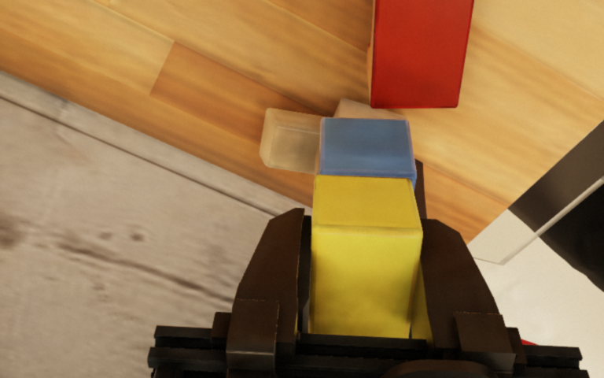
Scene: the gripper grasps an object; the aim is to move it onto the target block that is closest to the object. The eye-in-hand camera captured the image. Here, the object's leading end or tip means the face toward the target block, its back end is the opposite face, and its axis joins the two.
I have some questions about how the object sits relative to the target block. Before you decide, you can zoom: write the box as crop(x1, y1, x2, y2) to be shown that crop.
crop(170, 68, 480, 378)
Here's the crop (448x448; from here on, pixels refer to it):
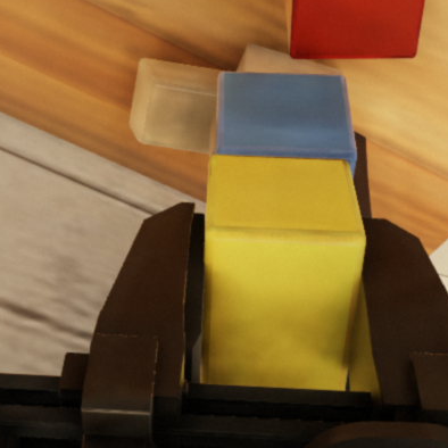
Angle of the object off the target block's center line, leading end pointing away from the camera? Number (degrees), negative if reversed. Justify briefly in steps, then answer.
If it were straight, the object would be seen about 47° from end-on
It's seen about 37° from end-on
Its back end leans 47 - 37 = 10° nearer to the camera, so its leading end points further from the camera
=> 10
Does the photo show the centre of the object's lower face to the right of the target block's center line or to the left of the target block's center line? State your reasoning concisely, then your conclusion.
Leading end at (269, 274), target block at (276, 256)
Gap along the axis ≈ 5.5 mm
Pushed straight on, it lands at (268, 256)
Its miss has a component of 7.6 px to the left
Scale that way ≈ 4.55 px/mm
Offset = 7.6 / 4.55 = 1.7 mm
=> left
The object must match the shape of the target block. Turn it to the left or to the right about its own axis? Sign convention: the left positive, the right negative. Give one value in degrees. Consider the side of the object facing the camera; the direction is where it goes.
-1
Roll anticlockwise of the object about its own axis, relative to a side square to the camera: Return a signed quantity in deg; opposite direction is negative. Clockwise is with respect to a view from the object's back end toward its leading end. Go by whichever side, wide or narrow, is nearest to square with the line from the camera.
-6
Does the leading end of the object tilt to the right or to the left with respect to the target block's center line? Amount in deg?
0 degrees
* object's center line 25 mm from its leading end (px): (273, 352)
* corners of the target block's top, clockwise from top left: (217, 149), (361, 155), (325, 344), (206, 339)
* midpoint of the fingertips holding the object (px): (276, 245)
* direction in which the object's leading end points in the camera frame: [0.04, -0.51, 0.86]
